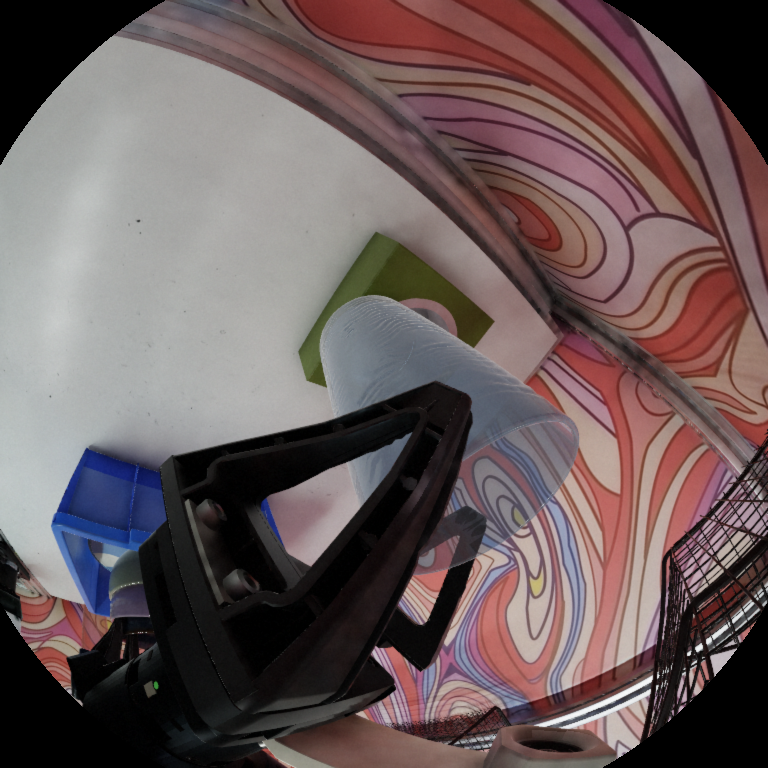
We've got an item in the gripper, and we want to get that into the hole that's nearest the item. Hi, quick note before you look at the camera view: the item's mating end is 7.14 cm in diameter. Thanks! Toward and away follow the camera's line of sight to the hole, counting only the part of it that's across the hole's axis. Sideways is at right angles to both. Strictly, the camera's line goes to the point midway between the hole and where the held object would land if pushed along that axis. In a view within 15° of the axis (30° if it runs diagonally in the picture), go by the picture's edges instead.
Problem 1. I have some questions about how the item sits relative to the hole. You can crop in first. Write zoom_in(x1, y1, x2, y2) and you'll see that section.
zoom_in(180, 190, 570, 580)
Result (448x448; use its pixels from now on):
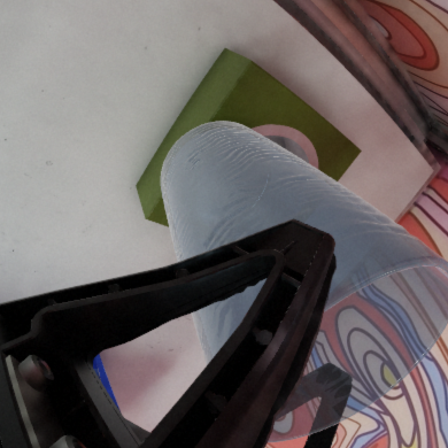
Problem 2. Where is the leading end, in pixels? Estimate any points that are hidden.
[217, 175]
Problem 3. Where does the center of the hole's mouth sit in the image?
[261, 187]
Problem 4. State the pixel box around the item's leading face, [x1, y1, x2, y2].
[160, 120, 269, 224]
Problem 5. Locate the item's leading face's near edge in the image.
[183, 134]
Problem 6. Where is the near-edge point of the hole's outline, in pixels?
[234, 148]
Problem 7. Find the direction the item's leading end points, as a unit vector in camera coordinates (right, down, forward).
[-0.33, -0.51, 0.80]
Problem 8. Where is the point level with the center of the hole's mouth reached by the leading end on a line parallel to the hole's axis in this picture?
[214, 172]
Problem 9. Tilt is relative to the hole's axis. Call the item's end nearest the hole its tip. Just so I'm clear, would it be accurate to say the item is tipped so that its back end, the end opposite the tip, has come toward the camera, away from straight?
Yes
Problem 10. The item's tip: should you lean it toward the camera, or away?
toward
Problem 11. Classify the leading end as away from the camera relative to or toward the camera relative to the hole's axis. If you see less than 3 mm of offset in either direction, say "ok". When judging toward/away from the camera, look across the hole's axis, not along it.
Toward
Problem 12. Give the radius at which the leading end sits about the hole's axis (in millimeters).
36.9
